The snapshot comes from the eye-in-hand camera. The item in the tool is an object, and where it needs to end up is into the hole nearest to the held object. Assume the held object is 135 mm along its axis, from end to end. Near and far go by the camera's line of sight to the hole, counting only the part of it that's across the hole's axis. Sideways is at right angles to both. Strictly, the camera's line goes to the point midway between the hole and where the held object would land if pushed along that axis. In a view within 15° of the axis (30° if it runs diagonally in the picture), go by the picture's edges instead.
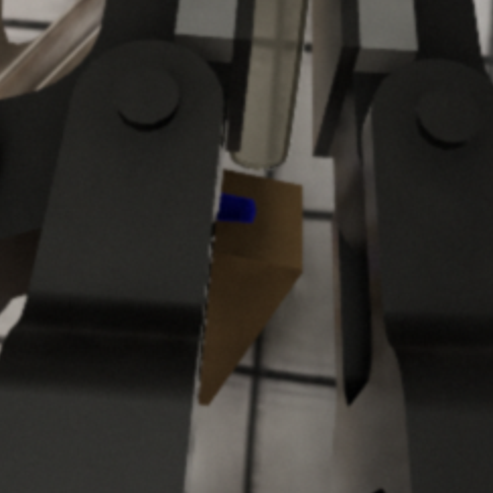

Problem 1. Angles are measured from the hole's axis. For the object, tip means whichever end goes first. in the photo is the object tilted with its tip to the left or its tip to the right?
right

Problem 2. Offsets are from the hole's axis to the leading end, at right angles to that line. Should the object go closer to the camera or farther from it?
Closer

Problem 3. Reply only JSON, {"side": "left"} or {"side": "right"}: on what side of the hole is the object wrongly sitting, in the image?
{"side": "right"}

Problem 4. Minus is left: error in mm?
3.7 mm

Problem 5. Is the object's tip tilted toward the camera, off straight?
No.
